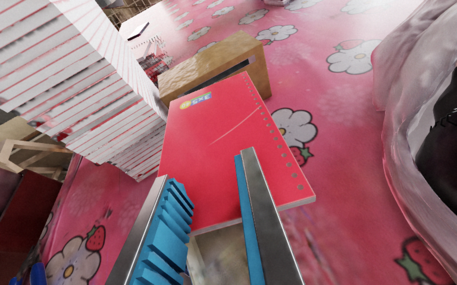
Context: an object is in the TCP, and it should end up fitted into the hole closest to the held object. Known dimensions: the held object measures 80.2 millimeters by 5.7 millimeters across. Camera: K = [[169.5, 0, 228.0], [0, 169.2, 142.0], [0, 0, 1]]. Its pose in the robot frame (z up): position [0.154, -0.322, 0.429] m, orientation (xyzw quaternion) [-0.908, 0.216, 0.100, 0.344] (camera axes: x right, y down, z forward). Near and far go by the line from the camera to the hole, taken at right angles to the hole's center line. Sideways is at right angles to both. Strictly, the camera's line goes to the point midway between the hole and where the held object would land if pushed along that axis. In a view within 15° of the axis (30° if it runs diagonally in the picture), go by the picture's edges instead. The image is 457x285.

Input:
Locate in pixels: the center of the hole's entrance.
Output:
(216, 78)
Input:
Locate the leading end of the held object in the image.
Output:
(208, 89)
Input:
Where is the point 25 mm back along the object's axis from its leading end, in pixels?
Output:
(209, 102)
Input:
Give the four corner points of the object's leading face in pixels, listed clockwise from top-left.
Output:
(170, 101), (246, 70), (247, 76), (173, 106)
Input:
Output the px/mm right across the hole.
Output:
0.9
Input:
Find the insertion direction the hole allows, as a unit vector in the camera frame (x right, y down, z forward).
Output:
[-0.32, -0.67, 0.67]
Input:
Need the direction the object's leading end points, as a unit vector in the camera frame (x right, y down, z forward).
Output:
[-0.15, -0.70, 0.70]
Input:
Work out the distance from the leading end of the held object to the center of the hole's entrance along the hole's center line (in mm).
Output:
27
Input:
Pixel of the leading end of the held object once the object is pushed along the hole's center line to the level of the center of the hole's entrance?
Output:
(202, 77)
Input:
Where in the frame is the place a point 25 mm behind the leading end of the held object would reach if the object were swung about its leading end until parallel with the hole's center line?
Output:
(215, 102)
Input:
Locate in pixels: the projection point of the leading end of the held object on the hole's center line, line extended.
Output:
(224, 89)
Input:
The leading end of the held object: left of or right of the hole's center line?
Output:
left
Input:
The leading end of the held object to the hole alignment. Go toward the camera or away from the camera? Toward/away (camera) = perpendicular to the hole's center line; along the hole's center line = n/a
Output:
away
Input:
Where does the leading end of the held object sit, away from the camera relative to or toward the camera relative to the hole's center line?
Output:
toward
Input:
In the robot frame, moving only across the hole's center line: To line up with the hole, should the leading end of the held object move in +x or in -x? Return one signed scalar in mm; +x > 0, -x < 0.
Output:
14
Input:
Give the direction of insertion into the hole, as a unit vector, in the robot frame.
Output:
[0.00, 1.00, 0.00]
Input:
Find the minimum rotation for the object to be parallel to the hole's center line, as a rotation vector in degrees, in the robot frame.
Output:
[4, 0, 10]
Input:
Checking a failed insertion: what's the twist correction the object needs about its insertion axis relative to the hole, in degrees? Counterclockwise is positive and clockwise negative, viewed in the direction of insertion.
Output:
2°
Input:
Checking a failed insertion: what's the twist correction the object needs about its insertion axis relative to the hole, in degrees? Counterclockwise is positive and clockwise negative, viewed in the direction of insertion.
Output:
2°
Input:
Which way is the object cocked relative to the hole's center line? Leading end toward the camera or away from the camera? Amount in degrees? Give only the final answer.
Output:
5° away
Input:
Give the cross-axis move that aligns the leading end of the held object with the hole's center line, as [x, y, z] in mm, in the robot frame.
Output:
[14.2, 0.0, -8.6]
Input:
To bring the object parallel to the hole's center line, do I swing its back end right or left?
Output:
right
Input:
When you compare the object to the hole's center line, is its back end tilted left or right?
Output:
left
